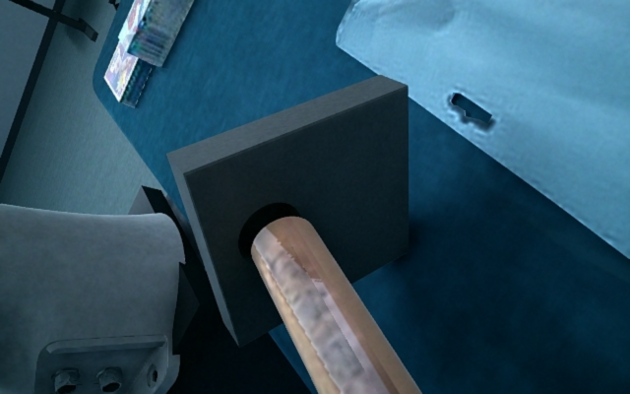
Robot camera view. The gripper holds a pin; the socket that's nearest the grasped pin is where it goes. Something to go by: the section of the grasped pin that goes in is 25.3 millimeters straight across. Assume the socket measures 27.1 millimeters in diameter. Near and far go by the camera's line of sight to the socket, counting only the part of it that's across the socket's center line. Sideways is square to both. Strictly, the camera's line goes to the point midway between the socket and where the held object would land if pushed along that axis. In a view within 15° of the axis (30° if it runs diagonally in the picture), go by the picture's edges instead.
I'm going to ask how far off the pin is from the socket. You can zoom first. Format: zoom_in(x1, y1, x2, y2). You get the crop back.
zoom_in(130, 134, 390, 394)
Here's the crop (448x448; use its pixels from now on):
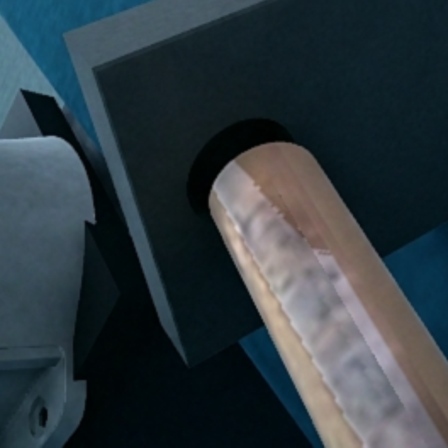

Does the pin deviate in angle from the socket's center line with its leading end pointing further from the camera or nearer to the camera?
nearer

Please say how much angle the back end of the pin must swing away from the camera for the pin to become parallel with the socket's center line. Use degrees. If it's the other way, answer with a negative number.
-6

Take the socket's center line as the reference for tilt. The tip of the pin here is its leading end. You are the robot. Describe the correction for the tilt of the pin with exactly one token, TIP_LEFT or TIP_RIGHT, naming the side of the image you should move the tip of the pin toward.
TIP_LEFT

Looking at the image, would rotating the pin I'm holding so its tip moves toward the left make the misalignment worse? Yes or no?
No

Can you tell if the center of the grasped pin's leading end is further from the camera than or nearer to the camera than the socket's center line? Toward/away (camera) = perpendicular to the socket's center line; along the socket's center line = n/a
further
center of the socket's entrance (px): [243, 173]
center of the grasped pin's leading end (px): [260, 181]
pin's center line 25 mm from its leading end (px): [308, 265]
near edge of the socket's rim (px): [210, 139]
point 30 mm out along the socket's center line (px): [316, 249]
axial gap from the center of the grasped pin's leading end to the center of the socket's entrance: 3.5 mm
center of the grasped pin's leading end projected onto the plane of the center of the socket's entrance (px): [252, 173]
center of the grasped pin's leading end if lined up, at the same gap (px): [251, 181]
